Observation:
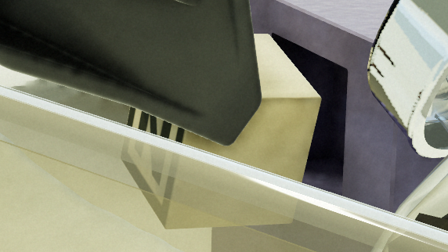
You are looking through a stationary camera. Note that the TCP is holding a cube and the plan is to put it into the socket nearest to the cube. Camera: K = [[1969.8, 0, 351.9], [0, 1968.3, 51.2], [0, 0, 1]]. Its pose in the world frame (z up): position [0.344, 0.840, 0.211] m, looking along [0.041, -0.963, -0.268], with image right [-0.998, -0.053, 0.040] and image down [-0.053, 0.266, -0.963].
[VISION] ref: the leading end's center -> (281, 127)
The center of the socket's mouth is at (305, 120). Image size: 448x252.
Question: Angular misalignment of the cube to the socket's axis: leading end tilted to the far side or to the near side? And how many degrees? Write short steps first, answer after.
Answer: If it were straight, the cube would be seen about 59° from end-on
It's seen about 64° from end-on
Its tail end leans 64 - 59 = 5° to the far side, so its leading end points to the near side
So: 5 degrees to the near side
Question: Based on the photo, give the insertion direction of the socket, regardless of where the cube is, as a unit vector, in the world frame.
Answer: [-0.79, -0.61, 0.00]
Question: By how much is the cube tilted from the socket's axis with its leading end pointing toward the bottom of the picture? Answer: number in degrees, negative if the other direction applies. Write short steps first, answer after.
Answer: Leading end at (281, 127)
20 mm back along its center line: (195, 129)
If it were straight, that would be at (200, 140)
The difference has a component of 12.3 px toward the top of the picture
At about 4.76 px/mm, that's 12.3 / 4.76 = 2.6 mm
Its tail end leans asin(2.6 / 20) = 7° that way, so its leading end points toward the bottom of the picture
So: 7
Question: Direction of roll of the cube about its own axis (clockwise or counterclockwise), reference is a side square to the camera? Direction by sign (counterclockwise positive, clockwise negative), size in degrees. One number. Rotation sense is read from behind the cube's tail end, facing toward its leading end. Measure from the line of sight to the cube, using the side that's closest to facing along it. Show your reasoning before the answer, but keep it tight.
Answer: Across its leading end, its midline runs from (267, 189) to (295, 64)
Square to the camera, that would run from (282, 199) to (279, 55)
So it's rolled about 30° clockwise
So: -30
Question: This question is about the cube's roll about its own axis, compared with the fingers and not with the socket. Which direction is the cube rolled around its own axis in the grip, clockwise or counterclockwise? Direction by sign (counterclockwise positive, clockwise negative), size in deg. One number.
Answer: -1
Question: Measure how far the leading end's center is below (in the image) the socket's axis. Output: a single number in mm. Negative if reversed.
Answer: 0.7
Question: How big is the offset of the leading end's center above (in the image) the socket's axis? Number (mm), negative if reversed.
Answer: -0.7
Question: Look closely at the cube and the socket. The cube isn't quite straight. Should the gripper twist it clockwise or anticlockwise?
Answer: anticlockwise
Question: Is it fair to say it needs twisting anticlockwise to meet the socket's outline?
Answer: Yes
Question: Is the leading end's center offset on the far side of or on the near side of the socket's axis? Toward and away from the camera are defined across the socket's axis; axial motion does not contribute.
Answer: Far side
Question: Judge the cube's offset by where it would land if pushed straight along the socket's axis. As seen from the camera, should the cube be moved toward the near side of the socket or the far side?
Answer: near
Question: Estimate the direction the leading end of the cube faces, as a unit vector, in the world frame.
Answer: [-0.86, -0.50, -0.09]
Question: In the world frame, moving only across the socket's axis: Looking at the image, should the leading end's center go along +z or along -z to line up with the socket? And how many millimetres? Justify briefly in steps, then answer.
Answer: Move toward the bottom of the picture ≈ -0.7 mm, along [-0.22, 0.28, -0.93]
Move to the far side ≈ -2.2 mm, along [0.57, -0.74, -0.36]
z: -0.7 × -0.93 + -2.2 × -0.36 = 1.4 mm
So: 1.4 mm +z
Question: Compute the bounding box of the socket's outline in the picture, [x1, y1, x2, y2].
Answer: [266, 32, 348, 211]
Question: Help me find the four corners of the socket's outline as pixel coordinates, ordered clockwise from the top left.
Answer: (271, 32), (348, 68), (341, 211), (266, 168)
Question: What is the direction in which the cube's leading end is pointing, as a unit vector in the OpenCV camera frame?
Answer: [0.88, 0.00, 0.47]
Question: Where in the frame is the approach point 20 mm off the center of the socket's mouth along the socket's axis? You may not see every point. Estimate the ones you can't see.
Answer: (226, 133)
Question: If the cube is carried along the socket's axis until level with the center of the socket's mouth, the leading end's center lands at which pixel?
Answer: (300, 124)
